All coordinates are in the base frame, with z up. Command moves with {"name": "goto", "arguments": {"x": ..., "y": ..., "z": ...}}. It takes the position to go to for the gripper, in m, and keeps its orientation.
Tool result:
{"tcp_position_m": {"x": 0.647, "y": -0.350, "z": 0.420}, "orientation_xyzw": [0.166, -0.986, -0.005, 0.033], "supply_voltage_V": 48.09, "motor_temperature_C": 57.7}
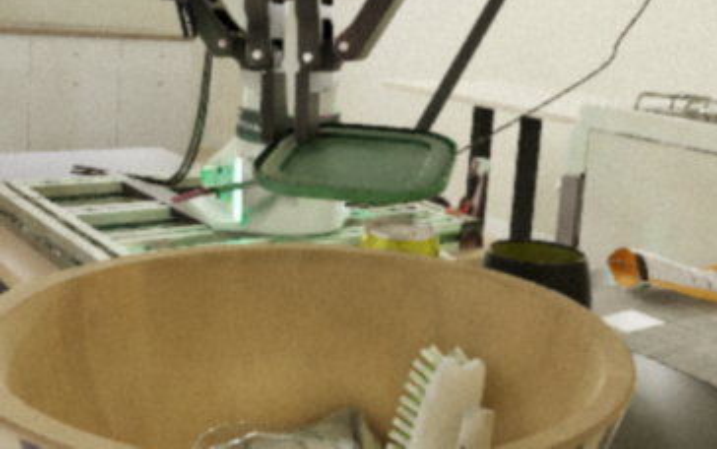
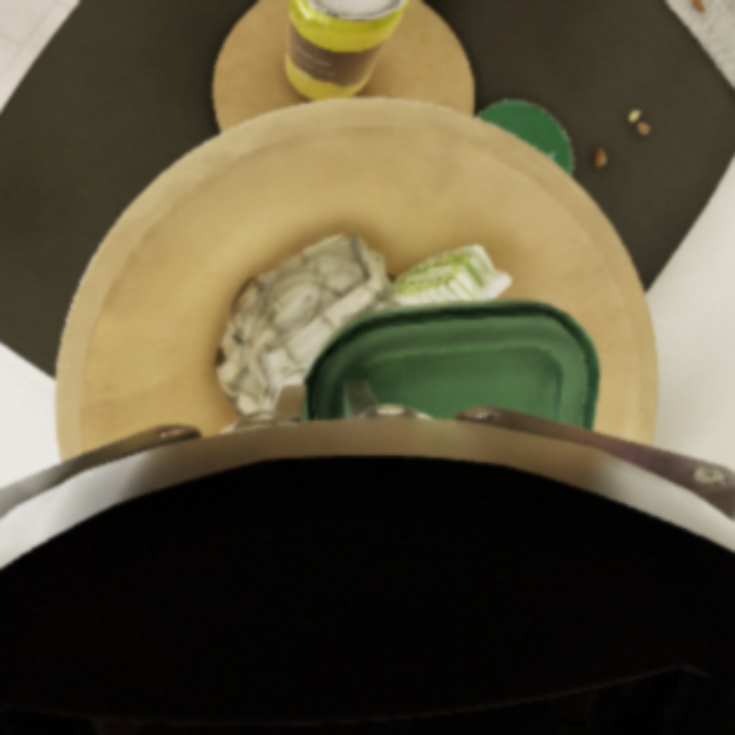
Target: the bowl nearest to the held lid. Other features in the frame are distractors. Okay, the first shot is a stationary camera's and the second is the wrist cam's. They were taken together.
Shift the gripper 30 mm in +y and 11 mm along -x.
{"name": "goto", "arguments": {"x": 0.636, "y": -0.320, "z": 0.420}}
